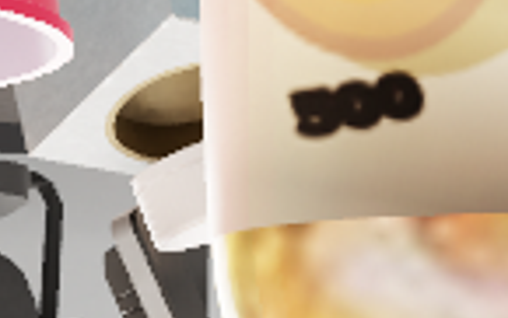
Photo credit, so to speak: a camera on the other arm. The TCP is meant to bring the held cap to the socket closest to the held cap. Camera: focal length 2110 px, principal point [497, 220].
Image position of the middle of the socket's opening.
[198, 113]
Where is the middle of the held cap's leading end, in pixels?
[210, 154]
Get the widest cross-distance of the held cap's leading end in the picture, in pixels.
167 px
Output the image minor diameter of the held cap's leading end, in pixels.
29 px
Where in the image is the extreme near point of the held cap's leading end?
[209, 138]
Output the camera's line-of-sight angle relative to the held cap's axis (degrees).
79.8°
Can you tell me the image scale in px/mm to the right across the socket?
4.3
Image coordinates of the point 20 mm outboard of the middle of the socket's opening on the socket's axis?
[217, 185]
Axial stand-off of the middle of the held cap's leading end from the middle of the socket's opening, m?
0.0102 m
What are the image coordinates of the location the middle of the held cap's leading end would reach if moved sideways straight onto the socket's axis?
[208, 150]
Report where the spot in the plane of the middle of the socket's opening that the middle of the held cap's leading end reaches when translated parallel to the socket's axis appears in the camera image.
[201, 117]
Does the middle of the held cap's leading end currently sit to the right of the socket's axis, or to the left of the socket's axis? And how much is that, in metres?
right, 0.0003 m
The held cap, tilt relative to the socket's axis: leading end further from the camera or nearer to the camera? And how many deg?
nearer, 19.6°
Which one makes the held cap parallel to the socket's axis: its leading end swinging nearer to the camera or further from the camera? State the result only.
further
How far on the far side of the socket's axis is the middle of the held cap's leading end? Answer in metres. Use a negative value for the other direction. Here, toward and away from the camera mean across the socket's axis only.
0.0023
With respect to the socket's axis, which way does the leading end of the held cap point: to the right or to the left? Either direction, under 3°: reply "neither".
left
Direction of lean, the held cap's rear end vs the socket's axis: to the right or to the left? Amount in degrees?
right, 6.1°
